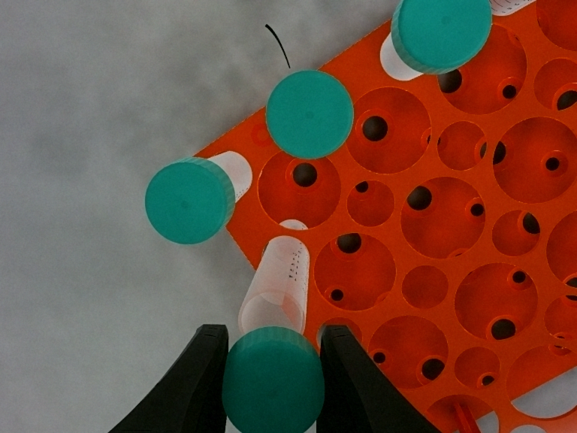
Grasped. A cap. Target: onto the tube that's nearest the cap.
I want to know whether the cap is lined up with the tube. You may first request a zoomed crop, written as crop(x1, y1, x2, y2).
crop(150, 200, 360, 410)
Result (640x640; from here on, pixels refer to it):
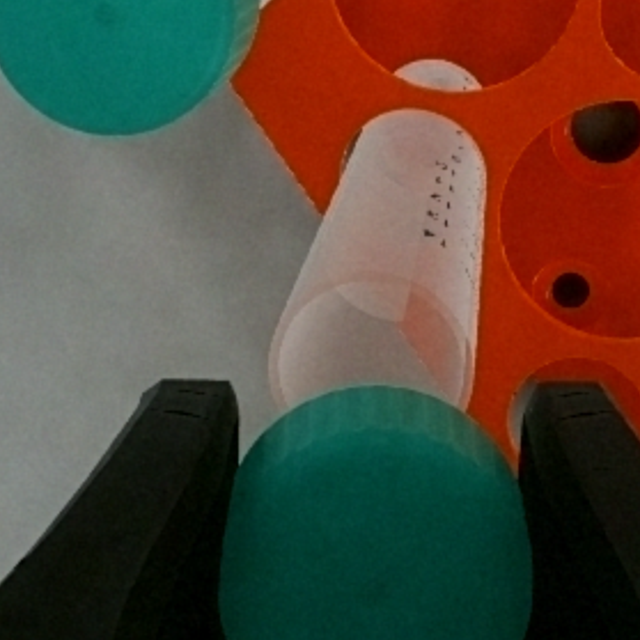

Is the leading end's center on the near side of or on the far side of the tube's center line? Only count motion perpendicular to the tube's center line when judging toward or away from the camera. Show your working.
Leading end at [374, 534], tube at [370, 370]
Gap along the axis ≈ 20.1 mm
Pushed straight on, it lands at [399, 417]
Its miss has a component of 38.2 px to the far side
Scale that way ≈ 11.54 px/mm
Offset = 38.2 / 11.54 = 3.3 mm
Answer: far side

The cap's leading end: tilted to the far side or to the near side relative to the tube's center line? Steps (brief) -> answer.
If it were straight, the cap would be seen about 28° from end-on
It's seen about 19° from end-on
Its rear end leans 28 - 19 = 9° to the near side, so its leading end points to the far side
Answer: far side

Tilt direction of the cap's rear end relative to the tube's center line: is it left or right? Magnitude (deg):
5° right
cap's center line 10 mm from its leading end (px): [376, 588]
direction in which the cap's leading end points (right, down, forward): [-0.04, -0.04, 1.00]
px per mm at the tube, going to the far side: 11.6
